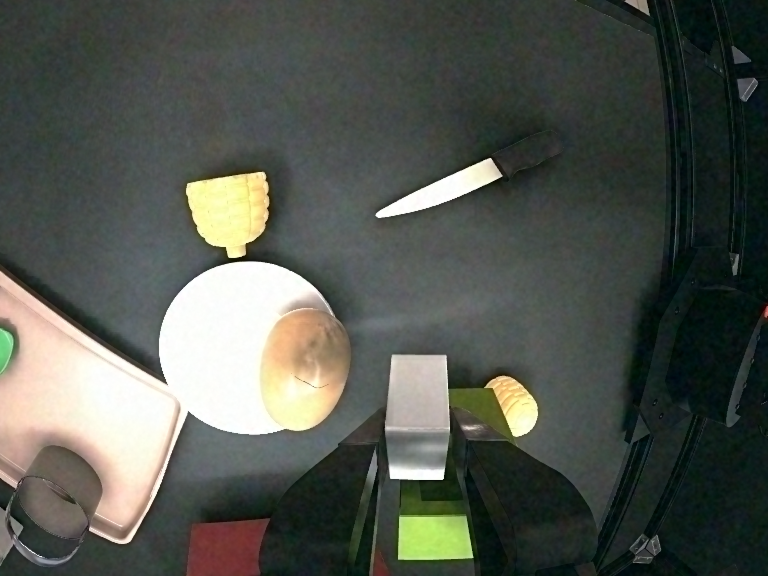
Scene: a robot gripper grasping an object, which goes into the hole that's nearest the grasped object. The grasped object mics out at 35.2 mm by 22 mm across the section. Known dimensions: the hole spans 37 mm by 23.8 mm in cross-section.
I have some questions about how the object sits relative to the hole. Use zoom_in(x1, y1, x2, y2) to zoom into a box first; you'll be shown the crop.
zoom_in(270, 310, 520, 560)
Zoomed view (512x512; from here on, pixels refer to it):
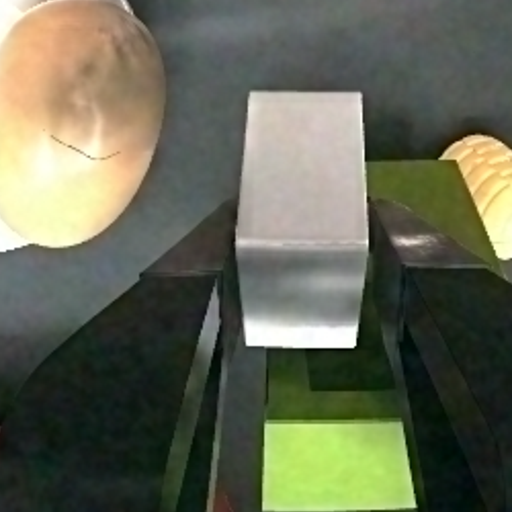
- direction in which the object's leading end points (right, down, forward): [0.06, 0.82, 0.57]
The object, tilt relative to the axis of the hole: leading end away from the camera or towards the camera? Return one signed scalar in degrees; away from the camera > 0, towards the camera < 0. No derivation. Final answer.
22
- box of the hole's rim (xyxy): [303, 281, 427, 391]
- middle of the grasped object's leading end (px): [302, 273]
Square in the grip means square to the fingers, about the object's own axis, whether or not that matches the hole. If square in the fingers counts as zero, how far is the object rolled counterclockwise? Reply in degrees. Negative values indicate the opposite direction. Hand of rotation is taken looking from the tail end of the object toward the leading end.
-2
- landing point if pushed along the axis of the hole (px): [299, 333]
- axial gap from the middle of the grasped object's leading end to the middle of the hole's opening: 1.64 cm
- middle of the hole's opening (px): [360, 332]
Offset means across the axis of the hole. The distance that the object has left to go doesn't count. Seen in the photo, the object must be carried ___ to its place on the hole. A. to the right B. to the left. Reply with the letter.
A
